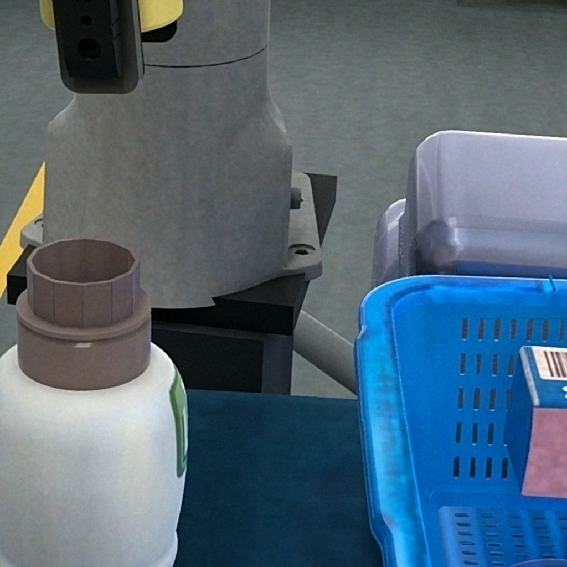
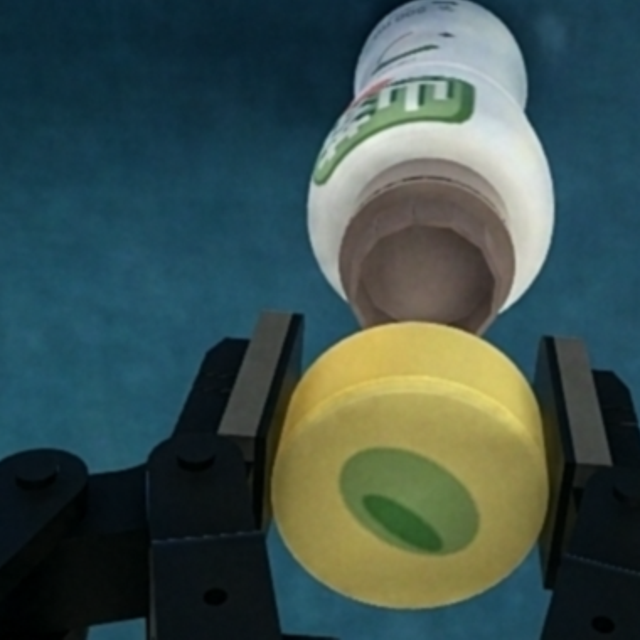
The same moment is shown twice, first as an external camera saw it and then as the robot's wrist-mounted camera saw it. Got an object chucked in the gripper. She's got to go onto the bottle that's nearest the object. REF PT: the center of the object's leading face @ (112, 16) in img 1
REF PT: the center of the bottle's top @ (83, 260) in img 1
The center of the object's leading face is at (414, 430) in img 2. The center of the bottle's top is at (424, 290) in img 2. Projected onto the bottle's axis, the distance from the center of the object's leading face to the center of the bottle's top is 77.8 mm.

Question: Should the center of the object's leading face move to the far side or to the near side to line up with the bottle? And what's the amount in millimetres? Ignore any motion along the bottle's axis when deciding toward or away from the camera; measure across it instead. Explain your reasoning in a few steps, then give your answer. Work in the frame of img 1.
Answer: Img 1: leading end at (112, 16), bottle at (83, 260)
Img 2: leading end at (414, 430), bottle at (424, 290)
Let g be the gap along the axis, d the offset away from img 1's camera, and s the offset to the right in img 1
s ≈ 9.0 mm
In img 1 it looks 69.3 mm out along the axis: 0.9 g + 0.43 d = 69.3
In img 2 it looks 0.1 mm across the axis (right is positive): -0.97 d - 0.24 s = 0.1
Solving: g = 78.1 mm, d = -2.3 mm
So: Far side, 2.3 mm
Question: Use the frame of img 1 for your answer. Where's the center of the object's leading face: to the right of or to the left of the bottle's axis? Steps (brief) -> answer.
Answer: Leading end at (112, 16), bottle at (83, 260)
Gap along the axis ≈ 77.8 mm
Pushed straight on, it lands at (113, 263)
Its miss has a component of 29.5 px right
Scale that way ≈ 3.28 px/mm
Offset = 29.5 / 3.28 = 9.0 mm
So: Right
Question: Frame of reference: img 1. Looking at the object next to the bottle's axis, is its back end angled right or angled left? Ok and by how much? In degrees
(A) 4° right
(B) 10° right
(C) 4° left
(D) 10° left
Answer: C
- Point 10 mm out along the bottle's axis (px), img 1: (83, 230)
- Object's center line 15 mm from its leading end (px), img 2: (410, 489)
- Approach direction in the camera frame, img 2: [-0.03, -0.28, 0.96]
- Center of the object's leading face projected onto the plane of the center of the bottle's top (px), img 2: (428, 251)
